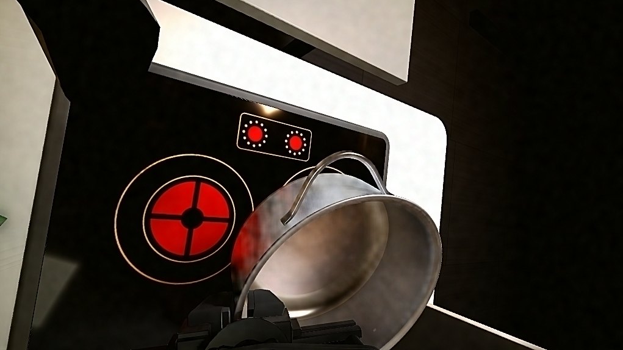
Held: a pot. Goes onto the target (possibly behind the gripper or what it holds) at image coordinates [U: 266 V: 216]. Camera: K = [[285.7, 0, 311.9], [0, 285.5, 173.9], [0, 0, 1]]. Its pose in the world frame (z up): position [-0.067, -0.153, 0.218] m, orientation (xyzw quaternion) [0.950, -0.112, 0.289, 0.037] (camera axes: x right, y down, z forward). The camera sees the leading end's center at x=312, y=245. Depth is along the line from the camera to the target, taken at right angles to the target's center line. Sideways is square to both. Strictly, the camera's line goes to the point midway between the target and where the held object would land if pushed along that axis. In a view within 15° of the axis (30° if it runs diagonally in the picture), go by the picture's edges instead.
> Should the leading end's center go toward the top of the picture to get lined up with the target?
yes
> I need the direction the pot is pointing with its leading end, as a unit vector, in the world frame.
[0.23, 0.30, -0.93]
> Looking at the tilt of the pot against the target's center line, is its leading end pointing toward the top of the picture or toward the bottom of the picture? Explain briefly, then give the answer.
Leading end at x=312, y=245
50 mm back along its center line: x=348, y=297
If it were straight, that would be at x=364, y=264
The difference has a component of 36.7 px toward the bottom of the picture
At about 1.95 px/mm, that's 36.7 / 1.95 = 18.8 mm
Its tail end leans asin(18.8 / 50) = 22° that way, so its leading end points toward the top of the picture
Final answer: up
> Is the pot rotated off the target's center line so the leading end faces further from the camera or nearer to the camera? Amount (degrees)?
further, 1°
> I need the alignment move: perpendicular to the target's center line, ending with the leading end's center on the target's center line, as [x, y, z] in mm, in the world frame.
[-6.2, 15.3, 0.0]
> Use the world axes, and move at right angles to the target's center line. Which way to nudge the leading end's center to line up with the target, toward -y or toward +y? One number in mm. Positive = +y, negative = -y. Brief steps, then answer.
Move toward the bottom of the picture ≈ -8.8 mm, along [-0.58, -0.81, 0.00]
Move further from the camera ≈ -14.0 mm, along [0.81, -0.58, 0.00]
y: -8.8 × -0.81 + -14.0 × -0.58 = 15.2 mm
Final answer: +15.2
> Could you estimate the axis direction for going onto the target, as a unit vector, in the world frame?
[0.00, 0.00, -1.00]
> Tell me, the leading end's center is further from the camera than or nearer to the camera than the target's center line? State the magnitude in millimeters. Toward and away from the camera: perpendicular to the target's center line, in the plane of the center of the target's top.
further, 14.0 mm
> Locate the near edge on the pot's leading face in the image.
x=249, y=223
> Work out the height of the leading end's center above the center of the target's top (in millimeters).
52.7 mm
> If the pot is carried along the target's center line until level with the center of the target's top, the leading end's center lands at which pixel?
x=277, y=231
